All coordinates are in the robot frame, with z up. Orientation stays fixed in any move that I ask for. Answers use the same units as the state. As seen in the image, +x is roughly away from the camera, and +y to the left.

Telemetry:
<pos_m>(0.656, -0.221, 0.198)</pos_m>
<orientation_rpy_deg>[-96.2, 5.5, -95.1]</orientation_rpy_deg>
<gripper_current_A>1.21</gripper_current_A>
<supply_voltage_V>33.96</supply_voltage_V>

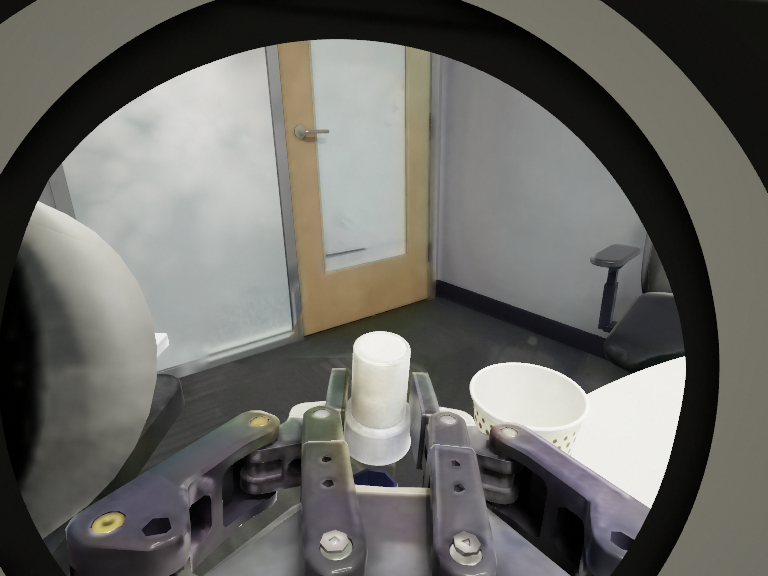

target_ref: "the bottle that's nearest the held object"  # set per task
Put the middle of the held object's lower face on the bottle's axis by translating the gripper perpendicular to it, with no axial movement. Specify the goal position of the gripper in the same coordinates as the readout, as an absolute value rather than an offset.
(0.655, -0.218, 0.198)
